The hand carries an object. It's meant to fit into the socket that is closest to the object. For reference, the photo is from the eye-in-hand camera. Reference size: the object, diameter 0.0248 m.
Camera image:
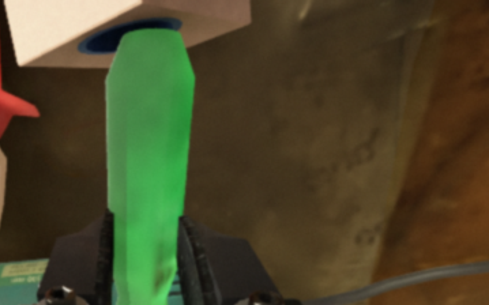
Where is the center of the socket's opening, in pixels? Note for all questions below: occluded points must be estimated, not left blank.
(128, 37)
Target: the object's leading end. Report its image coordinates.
(151, 36)
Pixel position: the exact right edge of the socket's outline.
(173, 26)
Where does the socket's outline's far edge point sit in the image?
(131, 48)
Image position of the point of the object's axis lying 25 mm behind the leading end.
(147, 132)
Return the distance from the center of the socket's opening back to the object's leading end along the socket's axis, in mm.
2.9
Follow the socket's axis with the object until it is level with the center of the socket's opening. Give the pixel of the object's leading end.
(149, 24)
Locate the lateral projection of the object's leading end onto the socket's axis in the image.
(130, 48)
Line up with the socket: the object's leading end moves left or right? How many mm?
6.3 mm left
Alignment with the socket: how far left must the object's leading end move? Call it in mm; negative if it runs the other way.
6.3
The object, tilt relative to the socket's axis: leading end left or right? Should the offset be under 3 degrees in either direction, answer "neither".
right
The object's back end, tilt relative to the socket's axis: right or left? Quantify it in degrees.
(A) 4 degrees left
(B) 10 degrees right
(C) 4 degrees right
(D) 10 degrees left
D
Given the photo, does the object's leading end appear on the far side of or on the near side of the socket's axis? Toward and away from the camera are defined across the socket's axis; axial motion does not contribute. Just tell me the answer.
near side
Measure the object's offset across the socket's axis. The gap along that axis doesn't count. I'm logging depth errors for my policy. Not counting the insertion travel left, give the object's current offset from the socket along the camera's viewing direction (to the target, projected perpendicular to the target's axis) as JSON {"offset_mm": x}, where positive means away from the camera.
{"offset_mm": -8.3}
